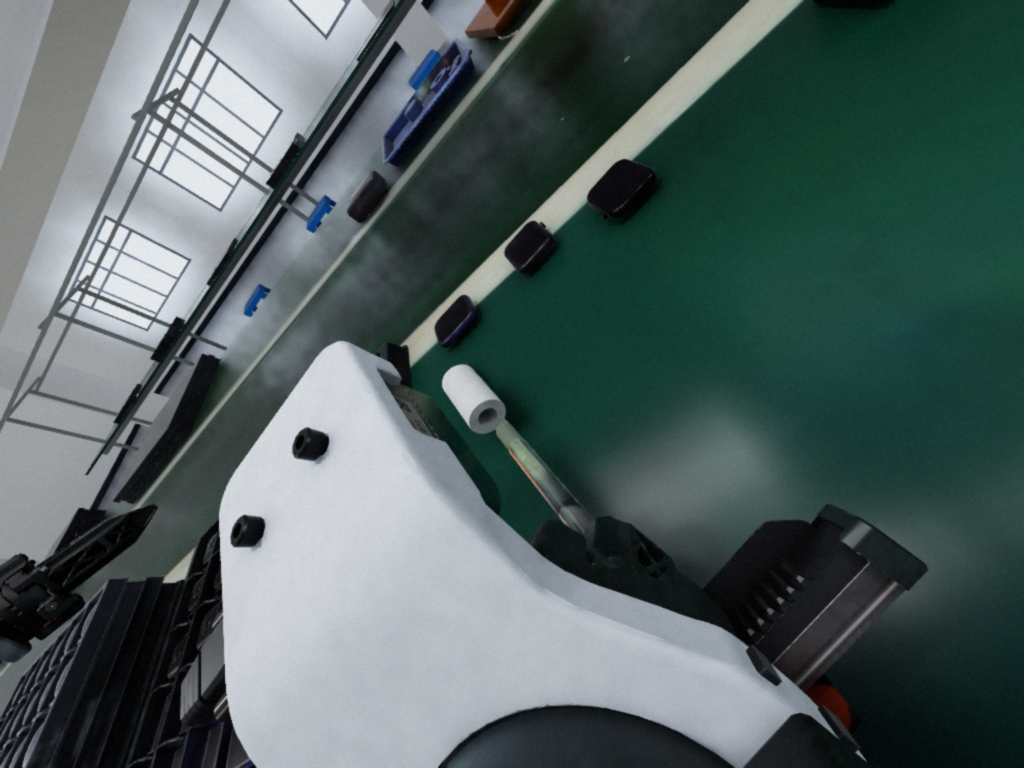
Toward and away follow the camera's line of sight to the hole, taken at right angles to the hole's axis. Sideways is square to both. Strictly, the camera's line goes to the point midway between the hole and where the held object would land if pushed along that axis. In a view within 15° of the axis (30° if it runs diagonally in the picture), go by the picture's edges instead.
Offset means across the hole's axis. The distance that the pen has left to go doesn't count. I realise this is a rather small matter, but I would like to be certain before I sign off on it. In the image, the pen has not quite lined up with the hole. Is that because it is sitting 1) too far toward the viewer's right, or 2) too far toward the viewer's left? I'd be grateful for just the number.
1
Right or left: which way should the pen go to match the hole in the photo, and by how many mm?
Left, 2.6 mm
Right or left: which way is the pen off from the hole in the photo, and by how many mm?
Right, 2.6 mm
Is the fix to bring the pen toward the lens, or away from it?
Away from the lens, 4.0 mm.
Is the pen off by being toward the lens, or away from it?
Toward the lens, 4.0 mm.
